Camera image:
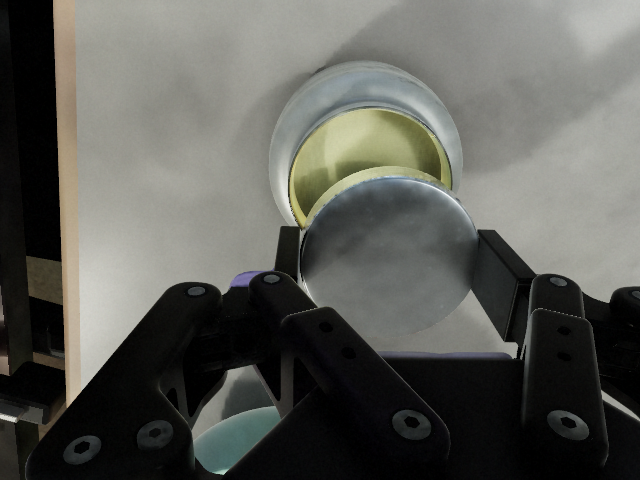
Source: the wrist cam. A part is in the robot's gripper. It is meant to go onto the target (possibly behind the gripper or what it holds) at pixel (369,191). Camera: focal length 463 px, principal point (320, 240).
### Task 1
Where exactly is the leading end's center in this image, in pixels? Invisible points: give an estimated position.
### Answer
(385, 248)
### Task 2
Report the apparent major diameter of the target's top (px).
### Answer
166
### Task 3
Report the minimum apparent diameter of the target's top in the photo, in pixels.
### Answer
156
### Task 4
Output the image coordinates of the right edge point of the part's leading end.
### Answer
(470, 227)
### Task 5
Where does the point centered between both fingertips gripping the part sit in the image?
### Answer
(386, 246)
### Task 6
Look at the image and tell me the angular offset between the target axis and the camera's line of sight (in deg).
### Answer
19
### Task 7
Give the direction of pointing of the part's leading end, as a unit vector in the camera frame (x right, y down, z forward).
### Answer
[0.00, -0.40, 0.91]
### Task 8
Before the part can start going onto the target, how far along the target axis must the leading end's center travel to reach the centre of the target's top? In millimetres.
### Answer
0.7 mm
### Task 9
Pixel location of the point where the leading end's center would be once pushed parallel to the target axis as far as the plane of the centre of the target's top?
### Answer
(385, 248)
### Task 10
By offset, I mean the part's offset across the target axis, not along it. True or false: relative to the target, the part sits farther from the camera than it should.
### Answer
True
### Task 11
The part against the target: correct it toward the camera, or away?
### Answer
toward the camera
